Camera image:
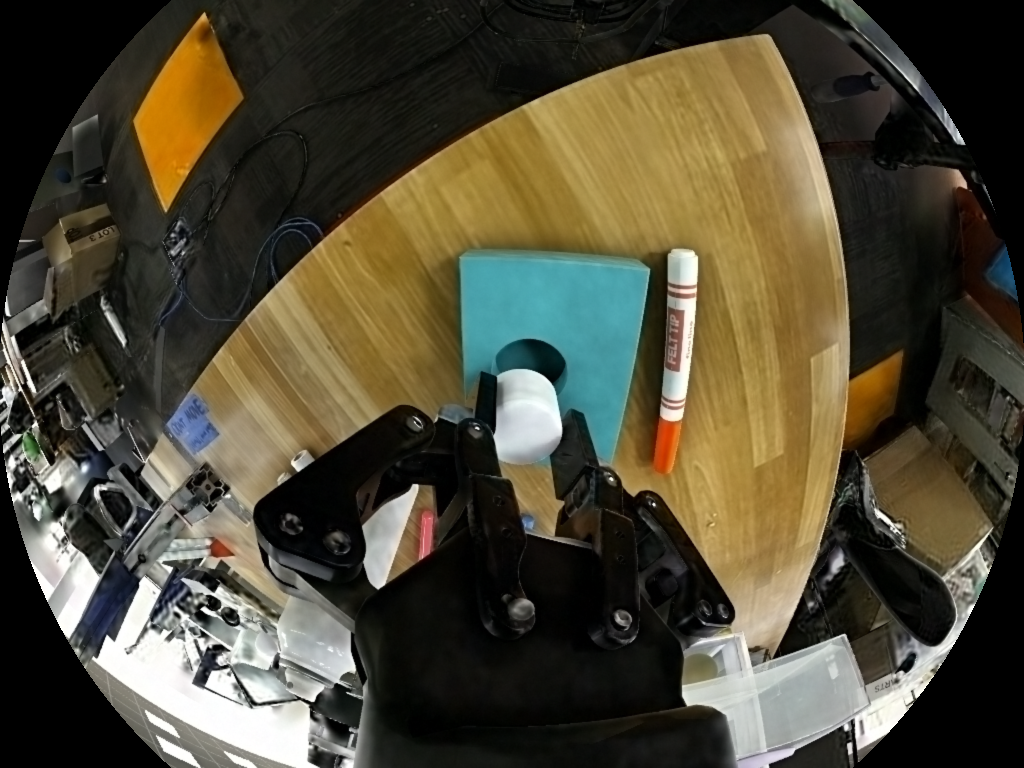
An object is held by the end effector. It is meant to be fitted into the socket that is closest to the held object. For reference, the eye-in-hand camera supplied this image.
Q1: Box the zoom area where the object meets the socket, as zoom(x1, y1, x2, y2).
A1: zoom(440, 320, 610, 490)
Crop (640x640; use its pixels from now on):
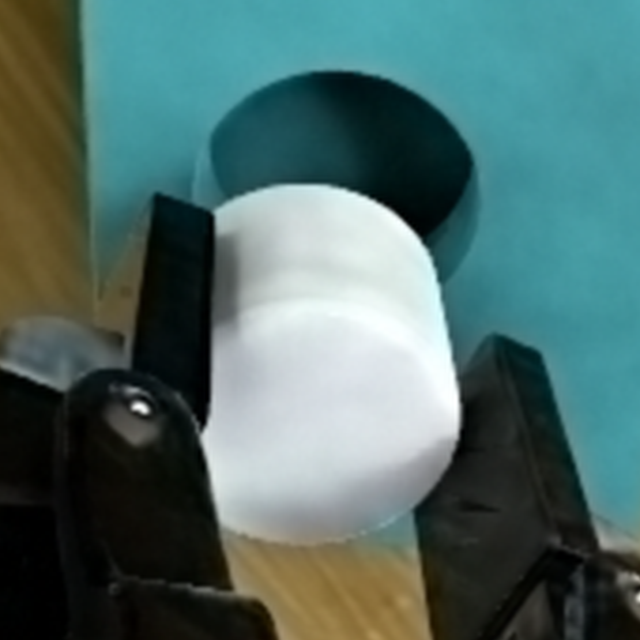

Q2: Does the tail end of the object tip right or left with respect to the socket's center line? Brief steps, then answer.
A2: Leading end at (300, 306)
20 mm back along its center line: (305, 405)
If it were straight, that would be at (287, 404)
The difference has a component of 17.7 px right
At about 9.03 px/mm, that's 17.7 / 9.03 = 2.0 mm
Its tail end leans asin(2.0 / 20) = 6° that way, so its leading end points left
Final answer: right

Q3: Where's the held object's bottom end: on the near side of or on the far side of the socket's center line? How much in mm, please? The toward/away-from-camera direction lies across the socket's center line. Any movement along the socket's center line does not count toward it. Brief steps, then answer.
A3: Leading end at (300, 306), socket at (336, 204)
Gap along the axis ≈ 10.6 mm
Pushed straight in, it lands at (305, 262)
Its miss has a component of 61.1 px to the far side
Scale that way ≈ 6.76 px/mm
Offset = 61.1 / 6.76 = 9.0 mm
Final answer: 9.0 mm to the far side

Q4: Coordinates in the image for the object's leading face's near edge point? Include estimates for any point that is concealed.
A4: (312, 183)

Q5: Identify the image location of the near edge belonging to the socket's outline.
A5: (351, 71)

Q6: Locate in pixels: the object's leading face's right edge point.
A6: (437, 313)

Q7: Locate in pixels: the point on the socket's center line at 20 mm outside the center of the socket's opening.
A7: (328, 288)

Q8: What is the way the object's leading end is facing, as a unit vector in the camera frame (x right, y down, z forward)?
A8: [-0.01, -0.51, 0.86]
